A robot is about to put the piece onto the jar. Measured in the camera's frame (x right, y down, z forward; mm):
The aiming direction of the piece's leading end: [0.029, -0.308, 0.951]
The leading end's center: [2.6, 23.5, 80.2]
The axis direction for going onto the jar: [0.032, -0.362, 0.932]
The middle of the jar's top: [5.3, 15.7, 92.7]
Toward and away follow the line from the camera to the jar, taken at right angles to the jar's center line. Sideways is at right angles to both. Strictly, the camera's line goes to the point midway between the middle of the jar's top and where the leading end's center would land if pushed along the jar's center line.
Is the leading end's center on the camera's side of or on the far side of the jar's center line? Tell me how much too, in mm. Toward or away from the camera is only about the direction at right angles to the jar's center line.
Far side, 3 mm

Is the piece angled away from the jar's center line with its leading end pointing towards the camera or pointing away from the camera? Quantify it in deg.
Away, 3.3 degrees

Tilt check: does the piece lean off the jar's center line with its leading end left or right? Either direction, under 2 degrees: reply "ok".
ok

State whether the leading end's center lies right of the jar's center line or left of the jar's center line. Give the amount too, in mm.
Left, 2 mm
